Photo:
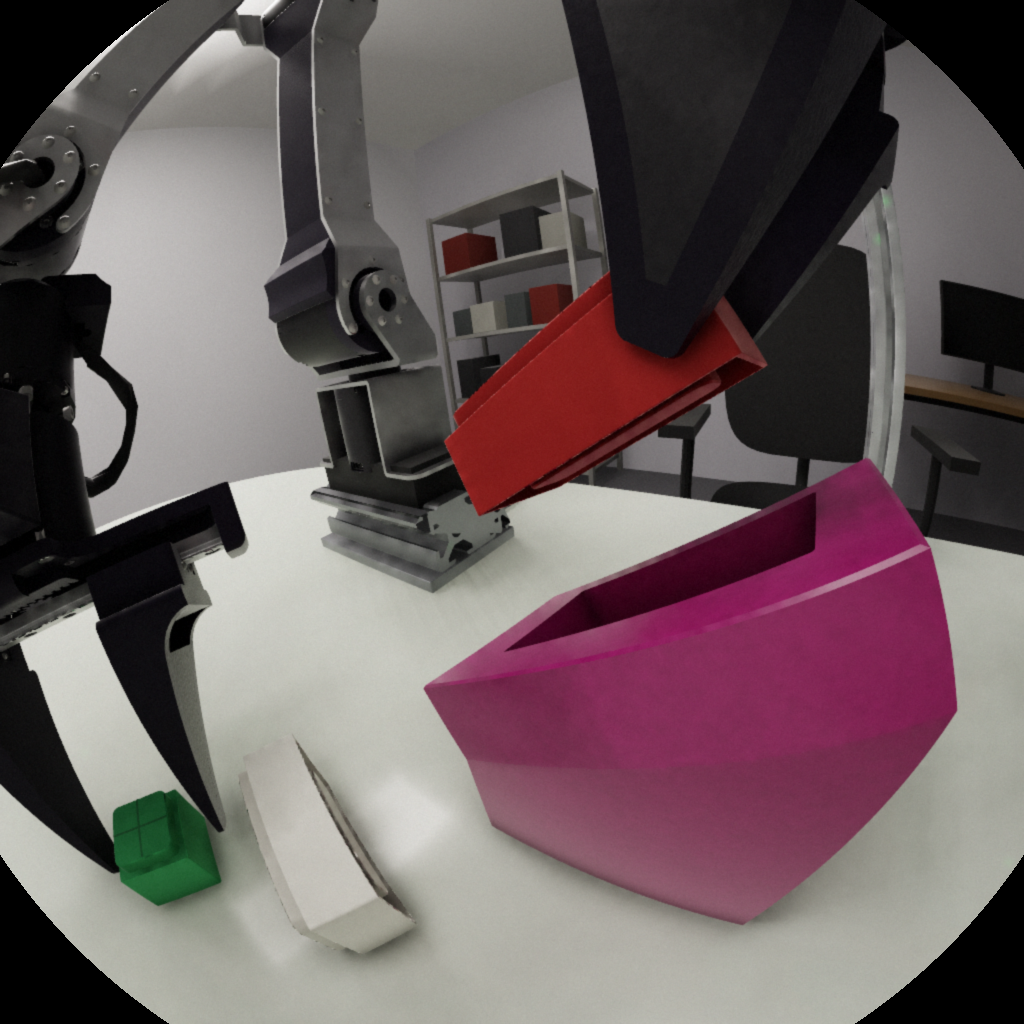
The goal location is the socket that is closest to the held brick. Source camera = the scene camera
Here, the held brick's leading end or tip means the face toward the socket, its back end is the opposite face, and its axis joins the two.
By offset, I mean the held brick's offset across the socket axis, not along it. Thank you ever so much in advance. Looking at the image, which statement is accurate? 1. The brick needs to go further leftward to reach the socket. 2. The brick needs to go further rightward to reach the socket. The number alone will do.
1
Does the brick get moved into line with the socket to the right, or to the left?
left
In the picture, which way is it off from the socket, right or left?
right
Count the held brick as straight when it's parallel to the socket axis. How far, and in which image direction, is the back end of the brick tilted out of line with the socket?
2° to the right
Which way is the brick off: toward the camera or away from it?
Away from the camera, 3.7 mm.
